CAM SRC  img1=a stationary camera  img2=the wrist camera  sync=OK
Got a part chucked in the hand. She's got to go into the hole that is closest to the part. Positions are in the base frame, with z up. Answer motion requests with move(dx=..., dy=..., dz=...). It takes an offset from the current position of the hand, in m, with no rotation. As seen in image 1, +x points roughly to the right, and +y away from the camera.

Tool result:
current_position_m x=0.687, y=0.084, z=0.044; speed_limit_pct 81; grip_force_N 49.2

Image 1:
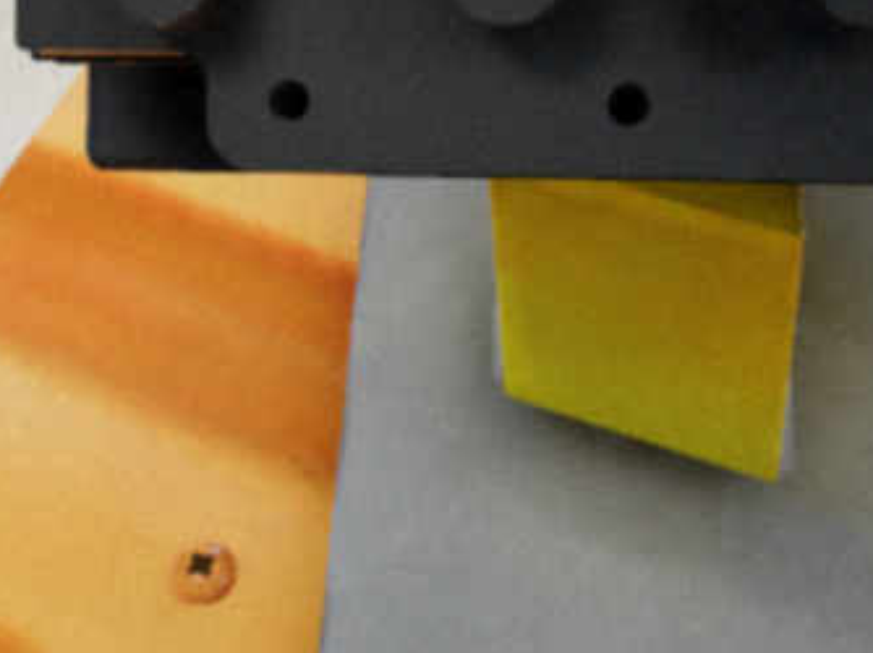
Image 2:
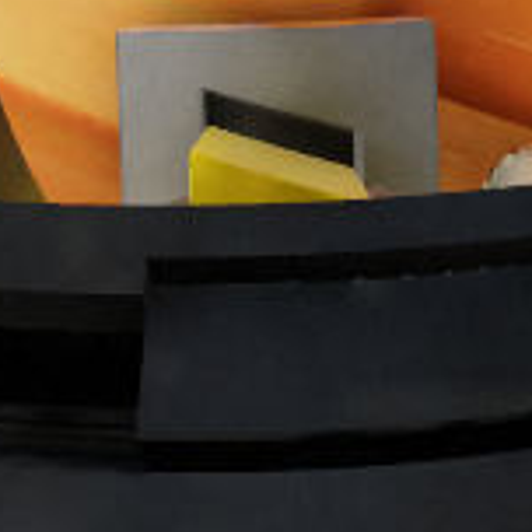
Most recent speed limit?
81%

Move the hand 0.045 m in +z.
move(dx=0.000, dy=0.000, dz=0.045)

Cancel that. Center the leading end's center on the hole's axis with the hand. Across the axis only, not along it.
move(dx=0.000, dy=0.005, dz=0.000)
